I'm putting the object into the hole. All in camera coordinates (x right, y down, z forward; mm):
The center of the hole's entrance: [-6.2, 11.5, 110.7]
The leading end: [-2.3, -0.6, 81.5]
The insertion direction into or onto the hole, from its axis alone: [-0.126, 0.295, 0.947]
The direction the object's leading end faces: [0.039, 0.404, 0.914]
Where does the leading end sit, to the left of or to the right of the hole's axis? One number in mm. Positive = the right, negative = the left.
-0.2
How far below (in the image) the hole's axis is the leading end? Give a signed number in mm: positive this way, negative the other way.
-2.9
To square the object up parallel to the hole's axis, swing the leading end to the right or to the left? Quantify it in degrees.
Left, 9°
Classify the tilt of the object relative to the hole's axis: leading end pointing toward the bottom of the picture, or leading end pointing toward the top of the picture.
Down
